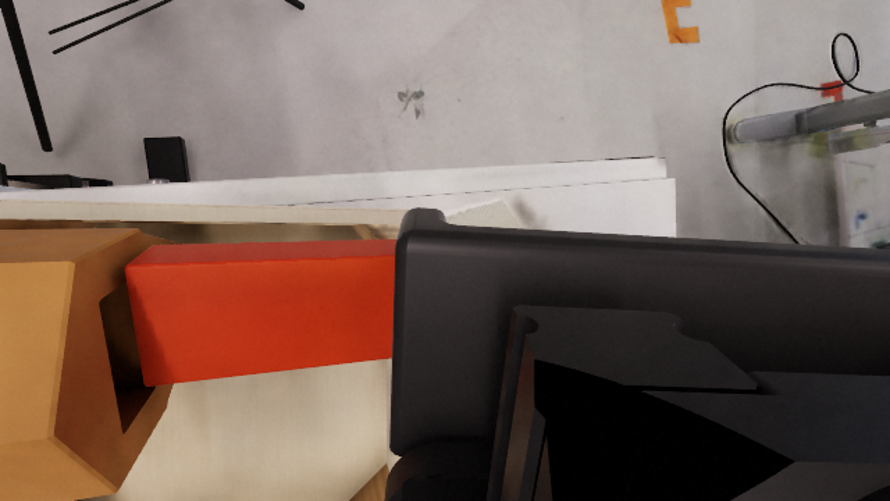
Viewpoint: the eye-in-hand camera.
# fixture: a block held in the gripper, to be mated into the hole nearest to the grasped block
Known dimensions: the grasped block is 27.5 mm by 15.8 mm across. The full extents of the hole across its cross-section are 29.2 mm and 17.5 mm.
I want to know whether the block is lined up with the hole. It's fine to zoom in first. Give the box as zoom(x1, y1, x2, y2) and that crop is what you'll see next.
zoom(60, 31, 530, 501)
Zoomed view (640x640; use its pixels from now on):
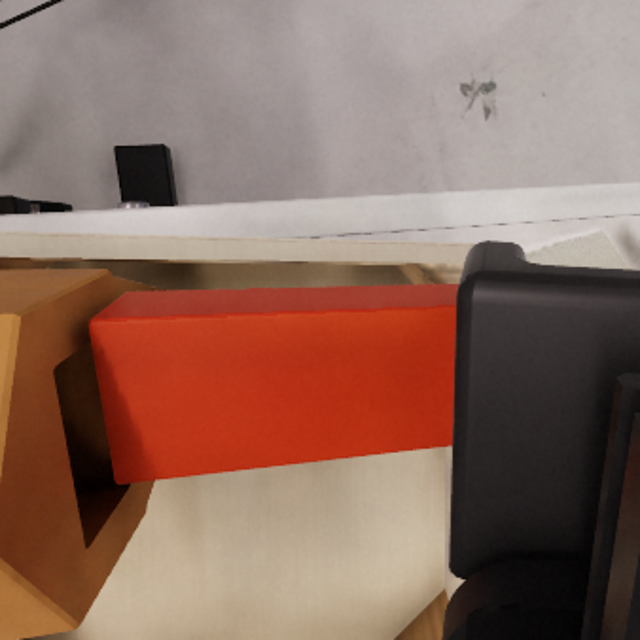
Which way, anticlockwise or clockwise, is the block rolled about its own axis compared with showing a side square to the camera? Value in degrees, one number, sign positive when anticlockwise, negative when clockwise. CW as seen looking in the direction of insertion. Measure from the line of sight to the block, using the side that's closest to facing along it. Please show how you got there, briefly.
Across its leading end, its midline runs from [106, 304] to [131, 459]
Square to the camera, that would run from [120, 301] to [118, 471]
So it's rolled about 23° anticlockwise
So: 23
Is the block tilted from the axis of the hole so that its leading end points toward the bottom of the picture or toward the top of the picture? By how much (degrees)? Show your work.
Leading end at [119, 385]
50 mm back along its center line: [428, 363]
If it were straight, that would be at [429, 365]
The difference has a component of 1.8 px toward the top of the picture
At about 5.31 px/mm, that's 1.8 / 5.31 = 0.3 mm
Its tail end leans asin(0.3 / 50) = 0° that way
So: 0 degrees
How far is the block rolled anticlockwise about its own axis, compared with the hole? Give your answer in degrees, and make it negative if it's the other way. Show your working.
Across its leading end, its midline runs from [106, 304] to [131, 459]
Matched to the hole, that would run from [107, 303] to [130, 460]
So it's rolled about 2° anticlockwise
So: 2
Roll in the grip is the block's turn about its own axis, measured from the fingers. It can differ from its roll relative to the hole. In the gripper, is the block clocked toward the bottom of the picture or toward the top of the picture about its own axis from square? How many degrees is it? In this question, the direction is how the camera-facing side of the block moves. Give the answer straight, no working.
up, 3 degrees
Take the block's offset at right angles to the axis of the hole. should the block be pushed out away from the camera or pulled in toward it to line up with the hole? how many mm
pulled in toward the camera, 1.3 mm
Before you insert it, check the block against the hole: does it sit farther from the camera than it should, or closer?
Farther
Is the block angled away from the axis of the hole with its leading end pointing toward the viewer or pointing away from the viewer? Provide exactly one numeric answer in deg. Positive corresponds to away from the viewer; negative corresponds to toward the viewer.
-2
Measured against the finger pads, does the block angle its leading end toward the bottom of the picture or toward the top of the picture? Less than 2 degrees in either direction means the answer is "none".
none
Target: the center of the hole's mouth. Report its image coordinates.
[97, 434]
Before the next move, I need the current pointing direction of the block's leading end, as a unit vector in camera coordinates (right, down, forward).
[-0.95, 0.03, -0.31]
